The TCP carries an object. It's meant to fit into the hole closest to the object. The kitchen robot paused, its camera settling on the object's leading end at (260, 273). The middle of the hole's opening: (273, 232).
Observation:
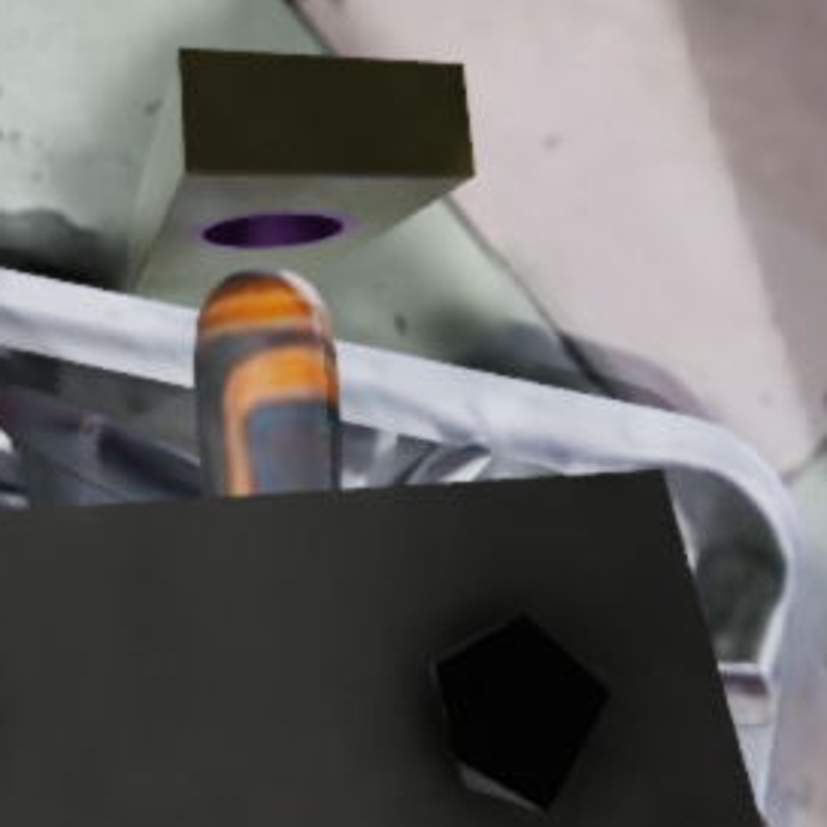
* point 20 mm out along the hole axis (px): (279, 330)
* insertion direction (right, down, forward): [-0.06, -0.99, 0.16]
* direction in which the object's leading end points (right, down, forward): [-0.06, -0.96, 0.26]
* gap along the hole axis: 8.3 mm
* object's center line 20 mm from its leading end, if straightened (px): (266, 373)
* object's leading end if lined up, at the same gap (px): (275, 272)
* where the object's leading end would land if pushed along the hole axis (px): (257, 233)
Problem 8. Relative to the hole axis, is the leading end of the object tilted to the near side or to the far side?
far side
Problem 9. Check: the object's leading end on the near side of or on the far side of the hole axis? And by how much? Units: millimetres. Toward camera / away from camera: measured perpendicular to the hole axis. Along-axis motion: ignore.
Hard to tell from this view: somewhere between 2.0 mm to the near side and 9.0 mm to the far side. I'd look again from closer, or from another side.
